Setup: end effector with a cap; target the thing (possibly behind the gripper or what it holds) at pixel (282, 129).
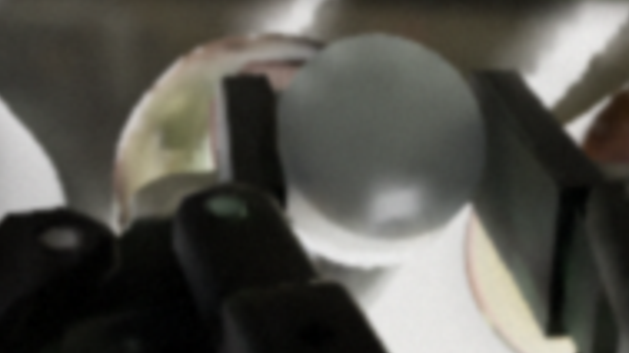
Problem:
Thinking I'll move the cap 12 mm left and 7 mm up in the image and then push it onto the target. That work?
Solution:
Not yet. Tilt the cap's rear end 3° left and 4° down in the image, pivoting on its bottom. Then make that move, and guide it straight on.
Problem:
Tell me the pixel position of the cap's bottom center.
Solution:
(361, 165)
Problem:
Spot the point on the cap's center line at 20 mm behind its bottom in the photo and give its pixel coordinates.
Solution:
(385, 132)
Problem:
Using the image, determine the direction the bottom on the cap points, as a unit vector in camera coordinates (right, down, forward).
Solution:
[-0.02, 0.43, 0.90]
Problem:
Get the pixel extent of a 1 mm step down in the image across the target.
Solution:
6.1
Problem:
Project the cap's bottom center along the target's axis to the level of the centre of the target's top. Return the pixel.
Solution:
(356, 172)
